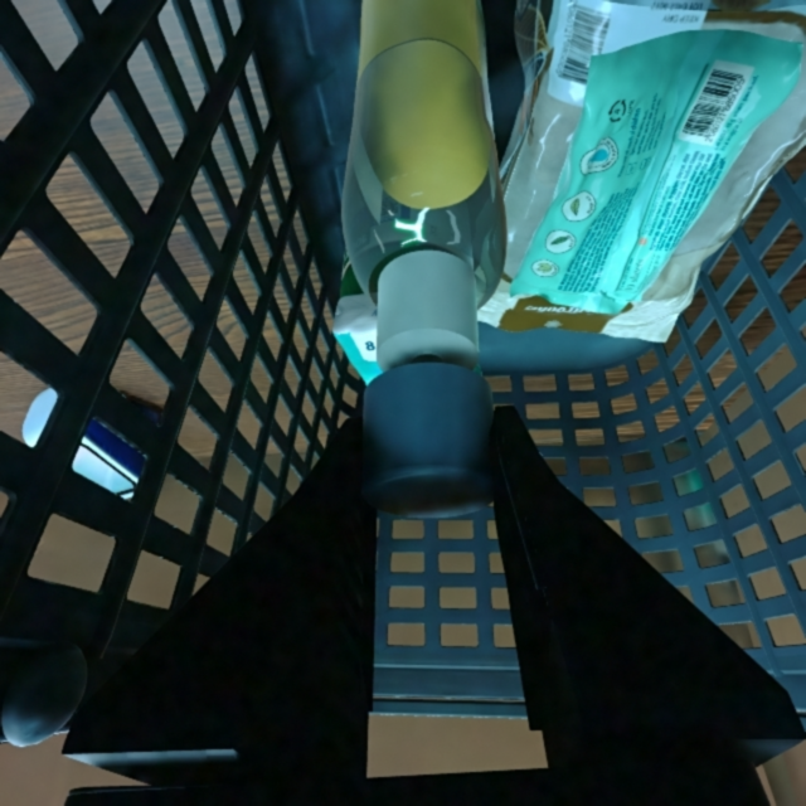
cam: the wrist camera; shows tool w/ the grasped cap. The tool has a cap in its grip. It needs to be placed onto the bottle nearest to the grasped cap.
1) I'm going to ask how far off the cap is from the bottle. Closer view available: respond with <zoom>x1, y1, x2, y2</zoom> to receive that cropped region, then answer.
<zoom>270, 280, 560, 570</zoom>
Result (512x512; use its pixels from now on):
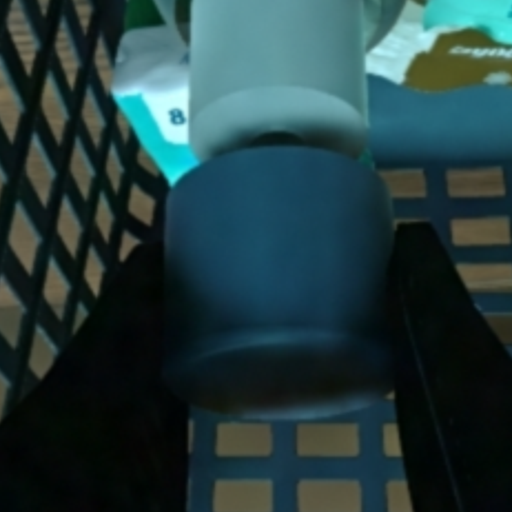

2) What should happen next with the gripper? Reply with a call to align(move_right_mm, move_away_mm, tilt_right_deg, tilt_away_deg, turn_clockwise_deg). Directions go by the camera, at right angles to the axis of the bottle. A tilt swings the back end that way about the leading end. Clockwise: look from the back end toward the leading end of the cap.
align(0.0, -3.2, -1, 1, 0)

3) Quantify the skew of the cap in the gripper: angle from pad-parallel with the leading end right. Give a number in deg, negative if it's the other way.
1

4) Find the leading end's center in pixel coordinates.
x=278, y=209

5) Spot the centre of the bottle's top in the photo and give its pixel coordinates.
x=277, y=146

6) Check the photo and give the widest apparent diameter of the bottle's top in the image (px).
183 px

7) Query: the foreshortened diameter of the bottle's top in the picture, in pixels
101 px

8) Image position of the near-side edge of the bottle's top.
x=277, y=91

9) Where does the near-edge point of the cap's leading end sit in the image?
x=277, y=145

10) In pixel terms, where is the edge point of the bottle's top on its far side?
x=278, y=192

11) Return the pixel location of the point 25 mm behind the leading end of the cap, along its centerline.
x=282, y=376

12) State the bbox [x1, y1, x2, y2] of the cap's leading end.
[166, 145, 391, 260]

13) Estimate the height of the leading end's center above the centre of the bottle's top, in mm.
9 mm

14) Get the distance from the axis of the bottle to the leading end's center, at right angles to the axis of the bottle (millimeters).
3 mm
